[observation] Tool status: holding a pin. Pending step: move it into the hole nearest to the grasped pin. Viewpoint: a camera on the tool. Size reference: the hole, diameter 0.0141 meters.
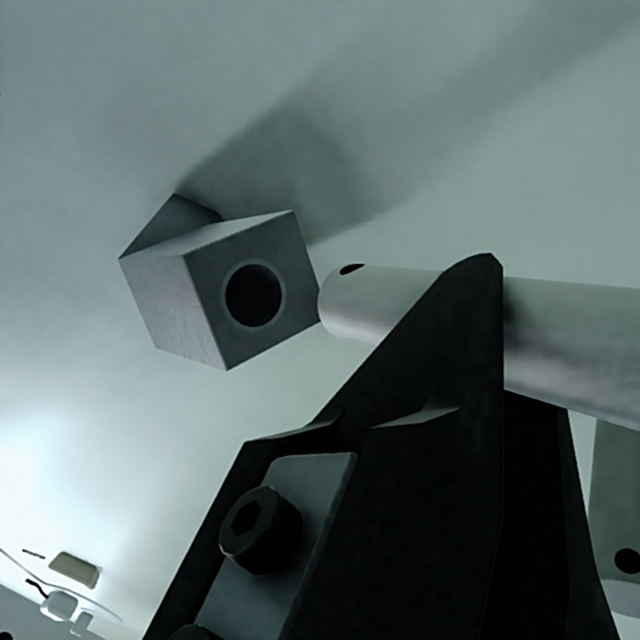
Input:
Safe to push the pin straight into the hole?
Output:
Not yet. Swing the pin's tail end 4° toward the top of the picture and 4° further from the camera, pivoting on its leading end. Move the pin 1 mm nearer to the camera. Then guide it straight in.

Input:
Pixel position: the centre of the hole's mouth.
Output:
(254, 295)

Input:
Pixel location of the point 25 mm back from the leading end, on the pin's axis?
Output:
(445, 320)

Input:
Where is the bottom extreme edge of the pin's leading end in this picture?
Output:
(346, 339)

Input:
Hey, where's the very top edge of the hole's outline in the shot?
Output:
(256, 264)

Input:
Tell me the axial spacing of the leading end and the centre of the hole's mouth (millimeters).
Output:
35

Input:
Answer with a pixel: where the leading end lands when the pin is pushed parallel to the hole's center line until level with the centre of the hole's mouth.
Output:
(257, 295)

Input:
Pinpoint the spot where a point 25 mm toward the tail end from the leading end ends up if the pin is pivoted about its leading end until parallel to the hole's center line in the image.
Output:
(456, 308)

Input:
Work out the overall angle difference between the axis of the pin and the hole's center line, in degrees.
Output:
6
